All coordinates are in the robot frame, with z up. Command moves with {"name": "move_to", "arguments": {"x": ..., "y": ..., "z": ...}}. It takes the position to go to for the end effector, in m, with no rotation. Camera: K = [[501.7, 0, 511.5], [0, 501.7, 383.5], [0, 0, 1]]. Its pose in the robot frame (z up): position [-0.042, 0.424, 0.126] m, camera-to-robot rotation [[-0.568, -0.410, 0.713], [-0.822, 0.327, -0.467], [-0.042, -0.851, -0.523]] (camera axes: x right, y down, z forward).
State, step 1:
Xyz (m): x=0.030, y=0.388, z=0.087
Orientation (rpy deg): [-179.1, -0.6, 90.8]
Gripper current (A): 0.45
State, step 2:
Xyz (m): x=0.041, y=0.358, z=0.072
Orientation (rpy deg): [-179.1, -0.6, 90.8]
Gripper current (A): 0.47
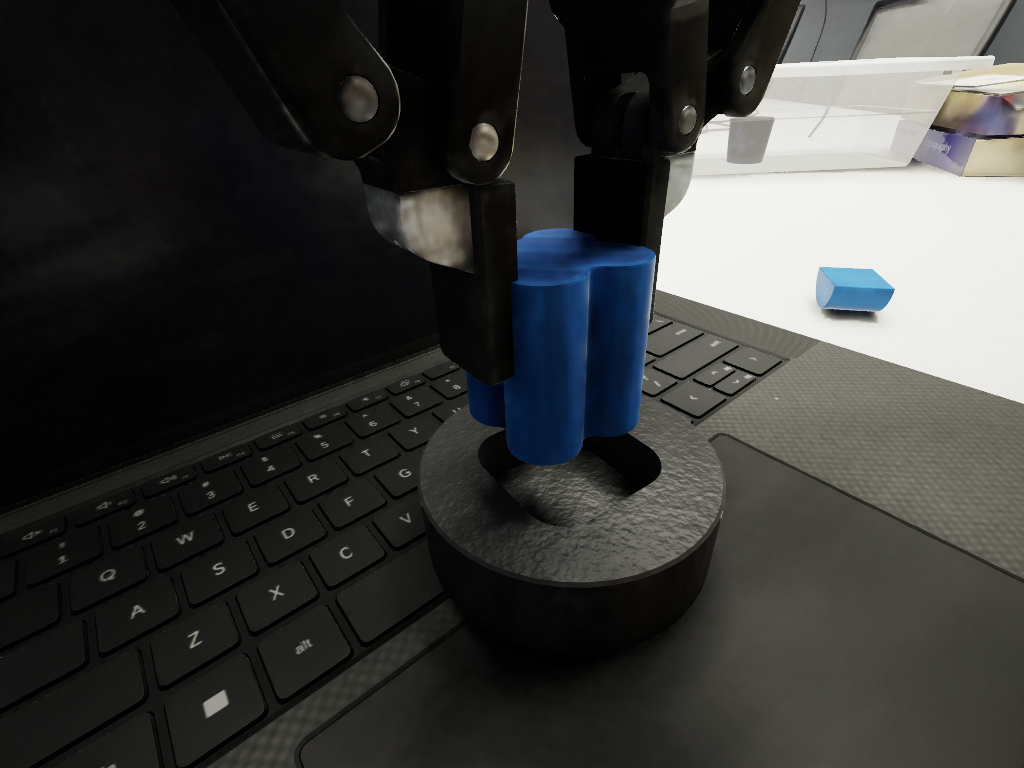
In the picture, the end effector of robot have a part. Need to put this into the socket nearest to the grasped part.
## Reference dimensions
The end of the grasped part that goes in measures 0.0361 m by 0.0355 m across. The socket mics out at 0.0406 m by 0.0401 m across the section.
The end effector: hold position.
{"name": "move_to", "arguments": {"x": 0.041, "y": 0.358, "z": 0.072}}

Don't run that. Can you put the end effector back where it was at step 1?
{"name": "move_to", "arguments": {"x": 0.030, "y": 0.388, "z": 0.087}}

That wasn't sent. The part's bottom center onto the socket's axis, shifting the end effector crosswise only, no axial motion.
{"name": "move_to", "arguments": {"x": 0.037, "y": 0.356, "z": 0.072}}
